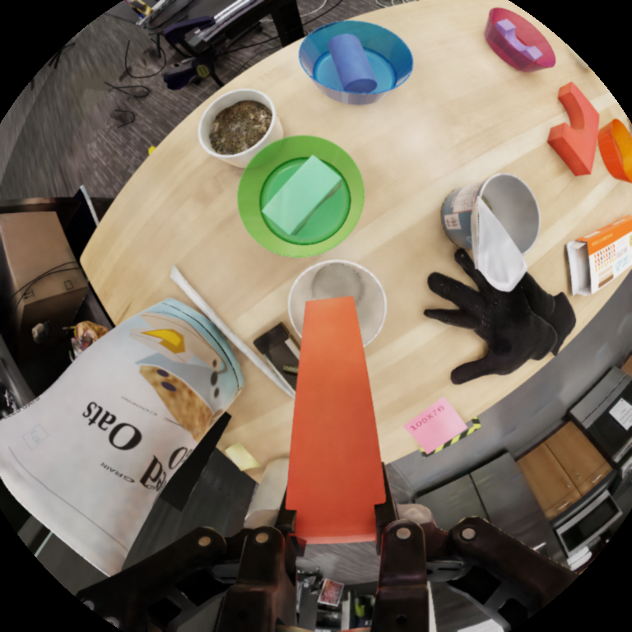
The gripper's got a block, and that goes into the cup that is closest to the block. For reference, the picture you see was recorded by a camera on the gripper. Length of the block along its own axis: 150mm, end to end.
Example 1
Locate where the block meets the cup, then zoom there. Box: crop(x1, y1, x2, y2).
crop(130, 190, 450, 510)
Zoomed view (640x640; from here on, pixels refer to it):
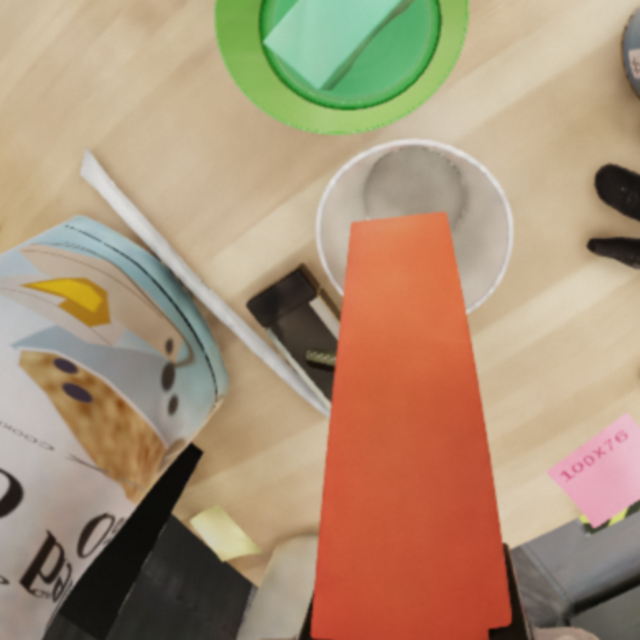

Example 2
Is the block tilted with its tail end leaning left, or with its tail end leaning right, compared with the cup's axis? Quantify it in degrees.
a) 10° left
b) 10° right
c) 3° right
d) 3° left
c

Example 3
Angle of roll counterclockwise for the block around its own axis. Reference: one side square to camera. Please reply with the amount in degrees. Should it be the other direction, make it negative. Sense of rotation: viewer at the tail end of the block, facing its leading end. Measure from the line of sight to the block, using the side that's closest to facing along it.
4

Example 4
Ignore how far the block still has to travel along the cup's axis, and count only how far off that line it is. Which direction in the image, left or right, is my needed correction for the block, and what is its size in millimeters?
Right, 3.7 mm

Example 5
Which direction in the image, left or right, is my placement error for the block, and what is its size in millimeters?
Left, 3.7 mm

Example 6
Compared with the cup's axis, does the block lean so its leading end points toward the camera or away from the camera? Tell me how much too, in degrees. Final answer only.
toward, 17°

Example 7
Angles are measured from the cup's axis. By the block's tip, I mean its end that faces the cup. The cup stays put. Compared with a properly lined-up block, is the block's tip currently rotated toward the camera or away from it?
The tip is rotated 17° toward the camera.

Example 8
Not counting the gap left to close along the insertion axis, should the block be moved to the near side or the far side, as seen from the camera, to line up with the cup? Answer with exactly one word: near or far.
near

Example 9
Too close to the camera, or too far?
Too far.

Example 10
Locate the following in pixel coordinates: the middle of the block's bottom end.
(404, 256)

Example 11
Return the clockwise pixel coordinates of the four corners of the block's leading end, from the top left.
(350, 221), (446, 210), (452, 289), (366, 298)

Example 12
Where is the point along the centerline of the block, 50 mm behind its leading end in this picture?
(408, 349)

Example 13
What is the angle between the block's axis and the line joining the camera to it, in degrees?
35°

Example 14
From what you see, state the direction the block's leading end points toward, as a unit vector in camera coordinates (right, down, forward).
[0.02, -0.56, 0.83]

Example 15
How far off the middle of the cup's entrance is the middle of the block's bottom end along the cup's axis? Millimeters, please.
5.8 mm

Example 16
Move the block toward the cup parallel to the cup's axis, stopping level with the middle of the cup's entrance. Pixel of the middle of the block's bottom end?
(404, 252)

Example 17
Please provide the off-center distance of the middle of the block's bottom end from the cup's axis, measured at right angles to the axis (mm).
6.7 mm
